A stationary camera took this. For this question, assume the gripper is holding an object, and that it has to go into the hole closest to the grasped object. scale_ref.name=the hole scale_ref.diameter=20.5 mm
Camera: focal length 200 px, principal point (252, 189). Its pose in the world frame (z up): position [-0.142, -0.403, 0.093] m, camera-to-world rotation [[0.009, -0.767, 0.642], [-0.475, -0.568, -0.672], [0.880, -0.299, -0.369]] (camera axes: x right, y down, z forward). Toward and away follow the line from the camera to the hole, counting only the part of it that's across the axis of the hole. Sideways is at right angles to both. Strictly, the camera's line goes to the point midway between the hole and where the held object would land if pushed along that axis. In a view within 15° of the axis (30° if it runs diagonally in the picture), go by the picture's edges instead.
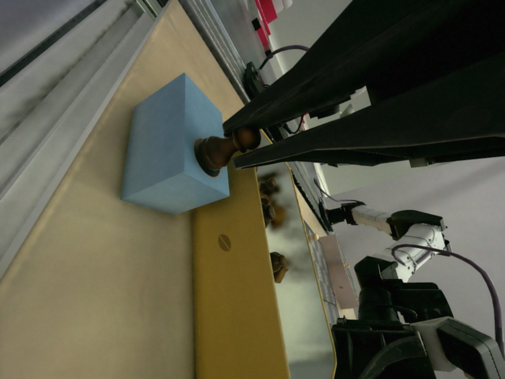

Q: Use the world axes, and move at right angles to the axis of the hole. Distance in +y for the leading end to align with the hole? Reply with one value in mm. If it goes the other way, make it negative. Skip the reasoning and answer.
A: -1.8
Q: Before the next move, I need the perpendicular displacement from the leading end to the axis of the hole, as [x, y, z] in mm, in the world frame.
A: [1.6, -1.8, 0.0]
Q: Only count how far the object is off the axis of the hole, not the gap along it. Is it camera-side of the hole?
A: Yes.
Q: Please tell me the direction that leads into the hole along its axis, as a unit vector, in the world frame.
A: [0.00, 0.00, -1.00]
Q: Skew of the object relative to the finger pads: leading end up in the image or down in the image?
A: Down
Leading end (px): (208, 156)
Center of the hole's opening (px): (208, 157)
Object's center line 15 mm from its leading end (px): (233, 144)
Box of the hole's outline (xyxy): [193, 138, 220, 177]
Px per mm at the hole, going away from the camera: 1.0
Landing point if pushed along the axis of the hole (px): (205, 157)
